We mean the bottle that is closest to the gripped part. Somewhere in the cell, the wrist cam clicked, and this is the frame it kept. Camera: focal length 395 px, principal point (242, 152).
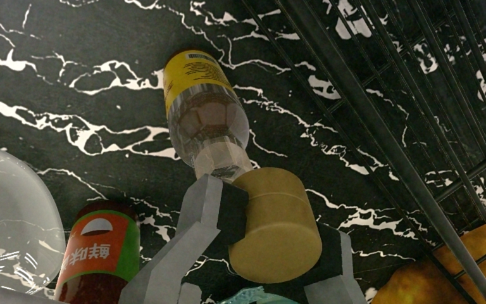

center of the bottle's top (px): (228, 188)
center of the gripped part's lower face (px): (264, 197)
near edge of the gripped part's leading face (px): (253, 168)
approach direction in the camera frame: [-0.20, -0.46, 0.86]
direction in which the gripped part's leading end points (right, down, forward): [-0.10, -0.60, 0.79]
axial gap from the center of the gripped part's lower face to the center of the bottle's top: 13.7 mm
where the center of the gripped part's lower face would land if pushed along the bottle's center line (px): (255, 178)
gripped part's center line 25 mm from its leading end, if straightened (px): (285, 244)

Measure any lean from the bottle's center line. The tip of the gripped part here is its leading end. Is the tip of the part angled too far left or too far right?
Too far right

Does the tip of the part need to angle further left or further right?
Further left

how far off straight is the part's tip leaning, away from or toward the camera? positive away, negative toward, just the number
-6.8°

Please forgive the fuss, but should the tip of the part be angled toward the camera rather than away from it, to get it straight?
No

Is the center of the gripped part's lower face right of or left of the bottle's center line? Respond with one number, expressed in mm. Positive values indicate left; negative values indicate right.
-11.3

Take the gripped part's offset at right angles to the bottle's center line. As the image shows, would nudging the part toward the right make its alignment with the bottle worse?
Yes
